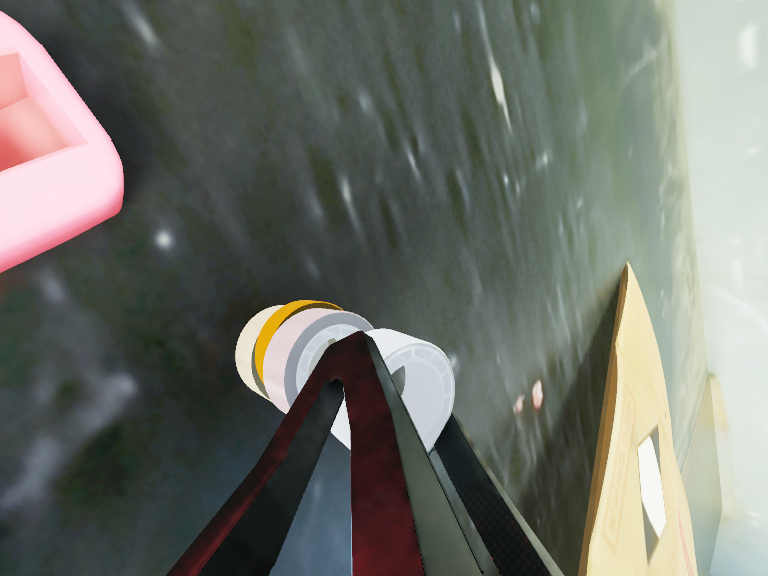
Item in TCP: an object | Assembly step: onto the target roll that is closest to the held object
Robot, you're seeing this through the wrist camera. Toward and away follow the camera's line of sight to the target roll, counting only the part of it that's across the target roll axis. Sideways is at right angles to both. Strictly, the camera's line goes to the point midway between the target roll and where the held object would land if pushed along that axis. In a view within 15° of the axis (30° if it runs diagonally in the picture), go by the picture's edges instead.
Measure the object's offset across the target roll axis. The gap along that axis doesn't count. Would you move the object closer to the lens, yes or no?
No
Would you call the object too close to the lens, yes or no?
Yes
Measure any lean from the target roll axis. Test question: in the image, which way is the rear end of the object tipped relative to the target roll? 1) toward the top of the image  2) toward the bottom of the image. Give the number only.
2
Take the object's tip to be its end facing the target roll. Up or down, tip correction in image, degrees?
Down 6.5°
